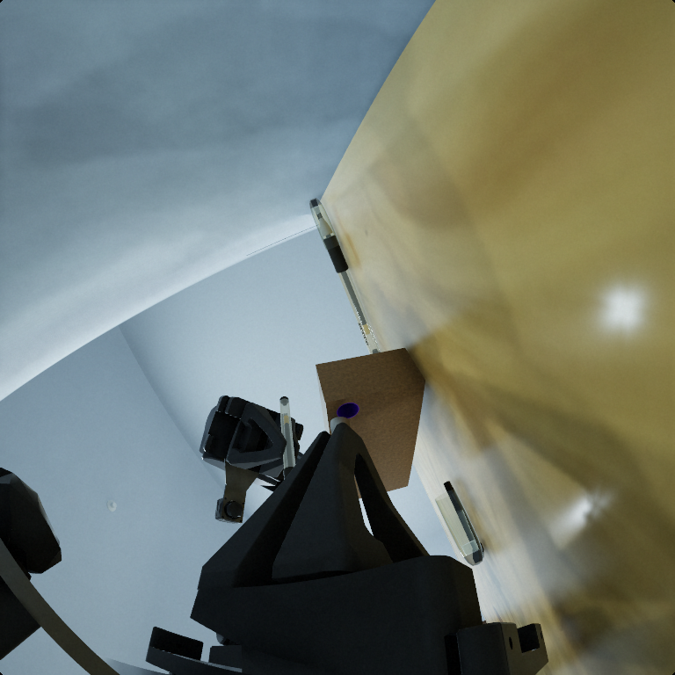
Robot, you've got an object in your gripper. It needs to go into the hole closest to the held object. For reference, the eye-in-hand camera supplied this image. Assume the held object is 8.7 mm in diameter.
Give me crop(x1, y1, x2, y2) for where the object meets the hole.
crop(290, 360, 390, 460)
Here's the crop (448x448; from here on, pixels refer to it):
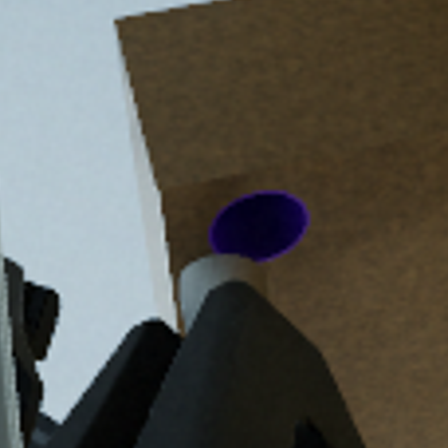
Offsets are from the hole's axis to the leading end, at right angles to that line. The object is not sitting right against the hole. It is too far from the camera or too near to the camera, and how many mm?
Too far from the camera, by 4.0 mm.
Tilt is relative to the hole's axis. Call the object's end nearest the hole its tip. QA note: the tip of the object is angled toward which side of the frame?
Right
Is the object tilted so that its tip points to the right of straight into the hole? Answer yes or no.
yes
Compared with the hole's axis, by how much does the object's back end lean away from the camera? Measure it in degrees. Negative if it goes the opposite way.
4
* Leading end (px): (223, 280)
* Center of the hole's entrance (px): (259, 228)
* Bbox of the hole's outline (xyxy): [211, 193, 305, 261]
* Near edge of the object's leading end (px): (214, 254)
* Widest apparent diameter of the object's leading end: 89 px
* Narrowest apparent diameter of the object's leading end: 51 px
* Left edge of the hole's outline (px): (212, 242)
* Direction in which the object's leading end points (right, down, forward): [-0.03, -0.64, 0.77]
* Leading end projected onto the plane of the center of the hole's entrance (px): (220, 267)
